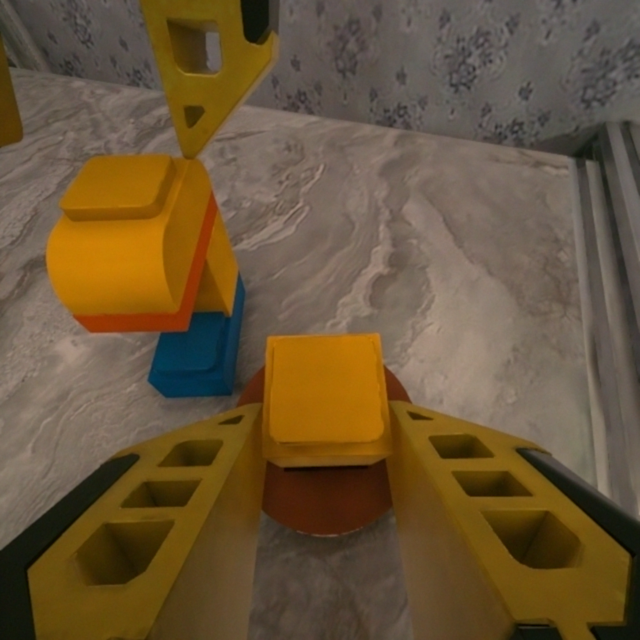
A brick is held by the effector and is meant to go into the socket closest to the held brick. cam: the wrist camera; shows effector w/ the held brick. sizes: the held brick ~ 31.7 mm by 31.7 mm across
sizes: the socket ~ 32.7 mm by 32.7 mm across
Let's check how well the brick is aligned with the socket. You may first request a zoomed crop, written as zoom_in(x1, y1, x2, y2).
zoom_in(220, 290, 430, 500)
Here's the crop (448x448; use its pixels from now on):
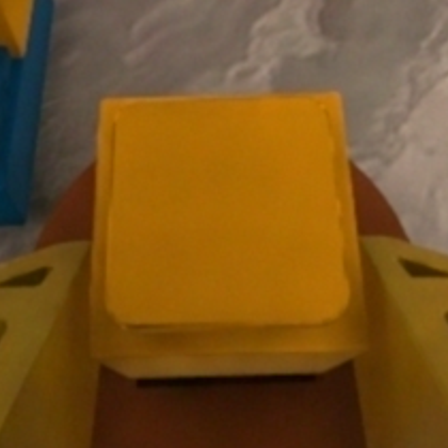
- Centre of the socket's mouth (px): [222, 284]
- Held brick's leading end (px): [223, 273]
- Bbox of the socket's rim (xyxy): [126, 195, 326, 388]
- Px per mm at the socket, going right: 5.7
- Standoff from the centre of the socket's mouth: 5.6 mm
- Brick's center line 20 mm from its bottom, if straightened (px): [222, 229]
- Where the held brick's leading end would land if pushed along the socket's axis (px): [223, 283]
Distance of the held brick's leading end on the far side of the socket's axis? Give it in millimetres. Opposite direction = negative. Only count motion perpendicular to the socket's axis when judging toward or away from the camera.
0.2
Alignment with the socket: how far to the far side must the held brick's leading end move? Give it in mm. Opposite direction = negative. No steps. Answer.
-0.2
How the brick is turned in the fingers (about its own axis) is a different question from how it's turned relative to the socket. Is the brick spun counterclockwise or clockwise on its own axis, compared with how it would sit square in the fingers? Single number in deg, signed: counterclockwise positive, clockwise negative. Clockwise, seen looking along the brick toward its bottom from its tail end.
1
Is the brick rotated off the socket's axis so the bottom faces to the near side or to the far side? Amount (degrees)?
7° to the far side
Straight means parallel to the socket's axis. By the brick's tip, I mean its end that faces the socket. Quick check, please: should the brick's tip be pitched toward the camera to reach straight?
Yes
